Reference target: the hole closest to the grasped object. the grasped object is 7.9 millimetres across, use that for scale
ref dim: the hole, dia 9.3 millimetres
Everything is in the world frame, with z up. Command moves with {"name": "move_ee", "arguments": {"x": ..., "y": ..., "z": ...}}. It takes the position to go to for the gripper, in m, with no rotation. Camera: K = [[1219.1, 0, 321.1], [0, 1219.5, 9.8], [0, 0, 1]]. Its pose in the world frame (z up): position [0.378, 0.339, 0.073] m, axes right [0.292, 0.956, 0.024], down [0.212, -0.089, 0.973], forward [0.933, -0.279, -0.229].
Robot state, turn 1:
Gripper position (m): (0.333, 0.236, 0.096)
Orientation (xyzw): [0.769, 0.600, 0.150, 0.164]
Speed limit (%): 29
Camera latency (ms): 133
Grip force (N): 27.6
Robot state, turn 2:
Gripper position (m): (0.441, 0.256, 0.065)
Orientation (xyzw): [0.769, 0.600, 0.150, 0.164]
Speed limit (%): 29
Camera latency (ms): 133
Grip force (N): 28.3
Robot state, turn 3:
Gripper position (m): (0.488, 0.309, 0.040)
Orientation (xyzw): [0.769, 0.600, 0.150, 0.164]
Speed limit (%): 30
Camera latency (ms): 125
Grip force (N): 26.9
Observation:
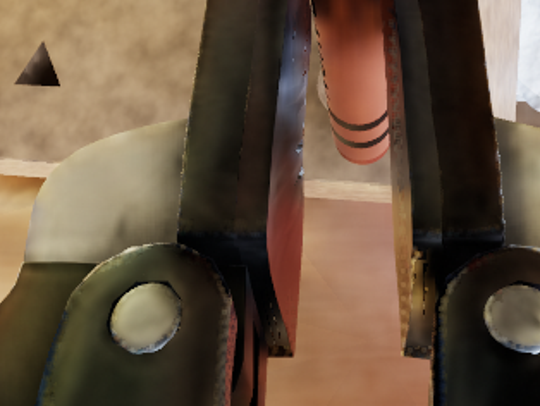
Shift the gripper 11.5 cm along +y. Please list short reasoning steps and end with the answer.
Now at (0.488, 0.309, 0.040)
Move by (0.000, 0.115, 0.000)
x: 0.488 + 0.000 = 0.488
y: 0.309 + 0.115 = 0.424
z: 0.040 + 0.000 = 0.040
Answer: {"name": "move_ee", "arguments": {"x": 0.488, "y": 0.424, "z": 0.040}}
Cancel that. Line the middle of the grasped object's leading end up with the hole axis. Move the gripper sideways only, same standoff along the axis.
{"name": "move_ee", "arguments": {"x": 0.488, "y": 0.306, "z": 0.032}}
